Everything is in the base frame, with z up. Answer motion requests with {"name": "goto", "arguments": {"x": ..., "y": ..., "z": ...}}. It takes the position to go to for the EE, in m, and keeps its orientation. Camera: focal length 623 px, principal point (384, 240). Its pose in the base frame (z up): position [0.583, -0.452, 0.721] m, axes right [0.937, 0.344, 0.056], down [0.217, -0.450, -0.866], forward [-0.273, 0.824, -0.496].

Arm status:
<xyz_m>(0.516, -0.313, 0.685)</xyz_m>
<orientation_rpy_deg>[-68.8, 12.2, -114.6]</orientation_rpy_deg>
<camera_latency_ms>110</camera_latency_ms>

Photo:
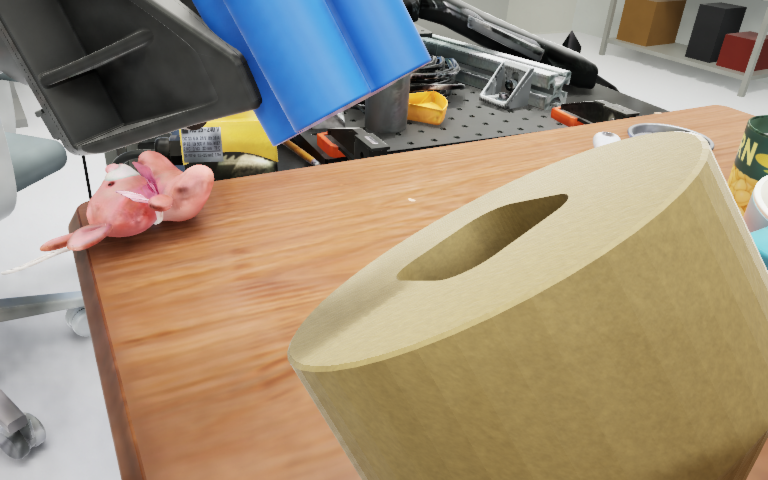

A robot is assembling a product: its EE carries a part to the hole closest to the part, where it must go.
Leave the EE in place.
{"name": "goto", "arguments": {"x": 0.516, "y": -0.313, "z": 0.685}}
